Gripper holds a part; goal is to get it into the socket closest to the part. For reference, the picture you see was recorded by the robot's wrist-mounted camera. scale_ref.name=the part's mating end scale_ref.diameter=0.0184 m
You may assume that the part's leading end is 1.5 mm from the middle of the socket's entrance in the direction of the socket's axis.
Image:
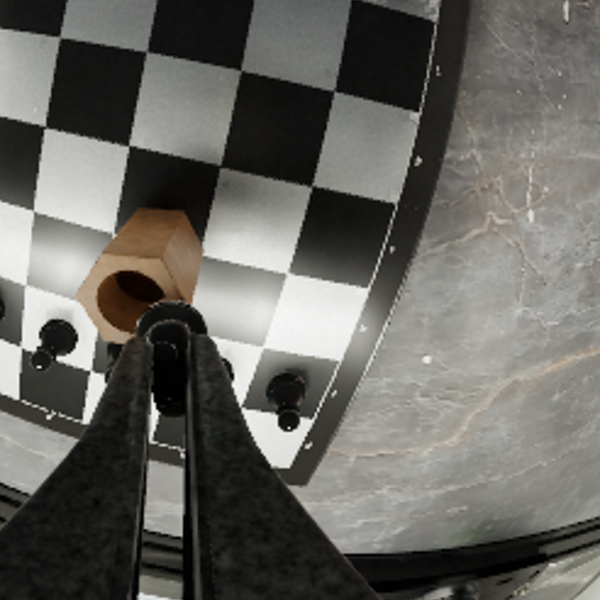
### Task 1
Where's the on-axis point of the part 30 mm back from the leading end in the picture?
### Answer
(169, 400)

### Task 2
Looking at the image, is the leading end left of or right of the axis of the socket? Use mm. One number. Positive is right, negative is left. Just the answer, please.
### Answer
12.4

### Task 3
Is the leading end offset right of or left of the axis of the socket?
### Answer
right

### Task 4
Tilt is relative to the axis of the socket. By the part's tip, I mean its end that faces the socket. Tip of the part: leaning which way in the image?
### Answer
Left

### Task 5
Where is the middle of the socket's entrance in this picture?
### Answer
(130, 303)

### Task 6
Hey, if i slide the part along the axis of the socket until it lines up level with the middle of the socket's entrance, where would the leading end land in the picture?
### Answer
(172, 324)

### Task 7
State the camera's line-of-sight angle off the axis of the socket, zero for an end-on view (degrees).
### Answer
31°

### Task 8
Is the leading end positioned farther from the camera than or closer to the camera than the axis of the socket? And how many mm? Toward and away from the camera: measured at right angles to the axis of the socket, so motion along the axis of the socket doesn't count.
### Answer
farther, 1.6 mm

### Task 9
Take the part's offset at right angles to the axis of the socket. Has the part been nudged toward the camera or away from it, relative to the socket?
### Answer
Away from it

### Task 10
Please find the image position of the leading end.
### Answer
(171, 327)
